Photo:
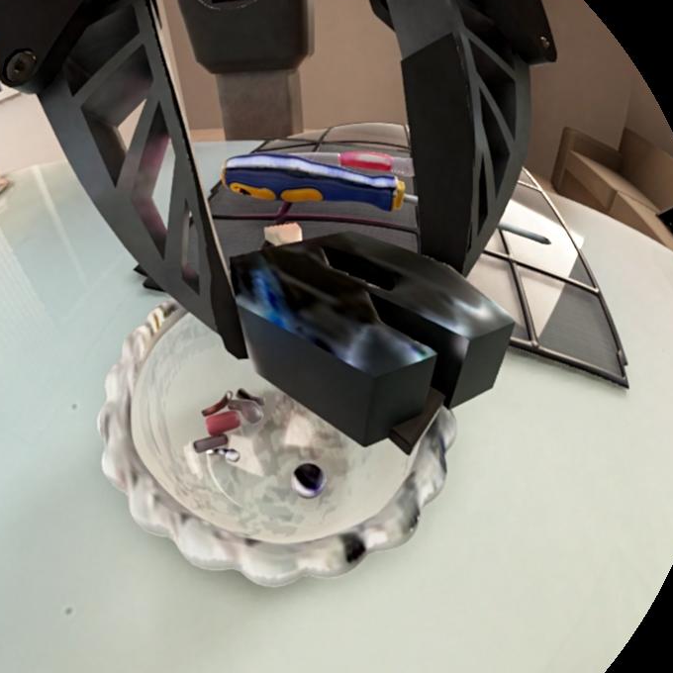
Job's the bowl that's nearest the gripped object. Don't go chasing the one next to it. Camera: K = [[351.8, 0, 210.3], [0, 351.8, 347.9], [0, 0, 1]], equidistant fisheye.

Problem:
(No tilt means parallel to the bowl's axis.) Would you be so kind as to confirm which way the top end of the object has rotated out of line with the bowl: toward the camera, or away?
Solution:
Away

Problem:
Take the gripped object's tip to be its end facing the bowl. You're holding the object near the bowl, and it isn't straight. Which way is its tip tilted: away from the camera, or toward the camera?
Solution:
toward

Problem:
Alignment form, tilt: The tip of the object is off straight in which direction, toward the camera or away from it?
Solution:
The tip is off straight by 9° toward the camera.

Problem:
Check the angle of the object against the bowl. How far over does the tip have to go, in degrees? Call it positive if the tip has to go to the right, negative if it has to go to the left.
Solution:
-4°

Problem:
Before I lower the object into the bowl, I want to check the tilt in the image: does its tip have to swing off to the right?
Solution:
No

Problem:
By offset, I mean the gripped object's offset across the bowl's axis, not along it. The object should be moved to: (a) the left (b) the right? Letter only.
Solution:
a

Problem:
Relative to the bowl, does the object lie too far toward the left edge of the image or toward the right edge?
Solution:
It lies too far toward the right edge.
